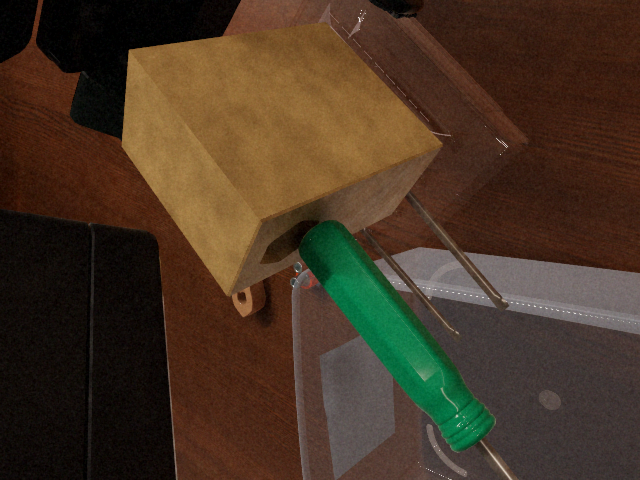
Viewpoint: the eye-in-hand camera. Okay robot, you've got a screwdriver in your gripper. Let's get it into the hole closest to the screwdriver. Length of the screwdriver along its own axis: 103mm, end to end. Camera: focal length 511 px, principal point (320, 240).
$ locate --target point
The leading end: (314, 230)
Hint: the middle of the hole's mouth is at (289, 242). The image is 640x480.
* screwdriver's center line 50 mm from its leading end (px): (468, 426)
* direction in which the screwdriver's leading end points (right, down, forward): [-0.59, -0.75, 0.28]
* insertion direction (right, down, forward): [-0.60, -0.75, 0.28]
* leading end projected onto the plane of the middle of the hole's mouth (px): (310, 226)
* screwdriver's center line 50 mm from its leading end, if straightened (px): (470, 425)
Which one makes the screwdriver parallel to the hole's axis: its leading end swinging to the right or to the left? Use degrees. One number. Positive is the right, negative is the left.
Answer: -0.6
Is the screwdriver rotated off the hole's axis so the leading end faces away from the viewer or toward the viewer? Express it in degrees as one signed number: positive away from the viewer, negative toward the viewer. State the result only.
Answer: -0.1
